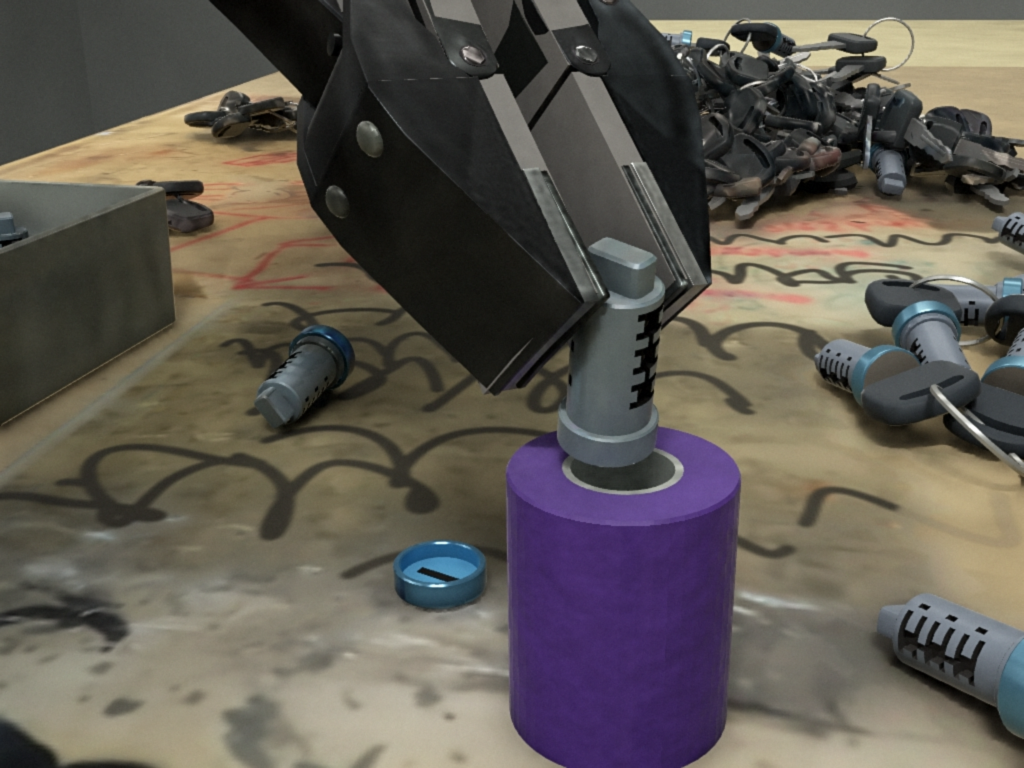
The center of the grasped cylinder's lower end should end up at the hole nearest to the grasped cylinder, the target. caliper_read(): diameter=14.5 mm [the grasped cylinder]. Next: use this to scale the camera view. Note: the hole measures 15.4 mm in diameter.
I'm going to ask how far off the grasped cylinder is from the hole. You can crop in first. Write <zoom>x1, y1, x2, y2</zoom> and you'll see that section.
<zoom>420, 150, 820, 550</zoom>
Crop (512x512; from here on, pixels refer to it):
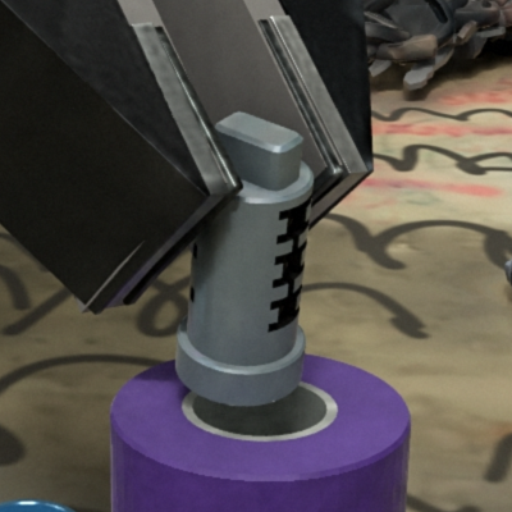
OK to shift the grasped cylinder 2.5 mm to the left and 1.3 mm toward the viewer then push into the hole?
Not yet. That move goes the wrong way. Tilt the grasped cylinder's upper end 3 deg to the left and 12 deg away from the viewer, pivoting on its bottom. Move the grasped cylinder 2.5 mm to the right and 1.3 mm toward the viewer. Then slide it straight in.
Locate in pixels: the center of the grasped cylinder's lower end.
(238, 369)
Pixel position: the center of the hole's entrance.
(259, 406)
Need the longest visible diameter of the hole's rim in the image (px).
134 px
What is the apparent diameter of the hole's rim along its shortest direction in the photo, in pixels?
57 px
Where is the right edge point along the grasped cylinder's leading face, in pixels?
(302, 374)
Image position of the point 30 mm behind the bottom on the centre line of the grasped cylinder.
(258, 137)
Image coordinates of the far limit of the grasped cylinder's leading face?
(240, 333)
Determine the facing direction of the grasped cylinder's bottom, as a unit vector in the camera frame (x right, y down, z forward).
[-0.03, 0.83, 0.55]
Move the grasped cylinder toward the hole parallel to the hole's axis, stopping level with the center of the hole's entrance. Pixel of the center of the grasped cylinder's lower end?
(237, 401)
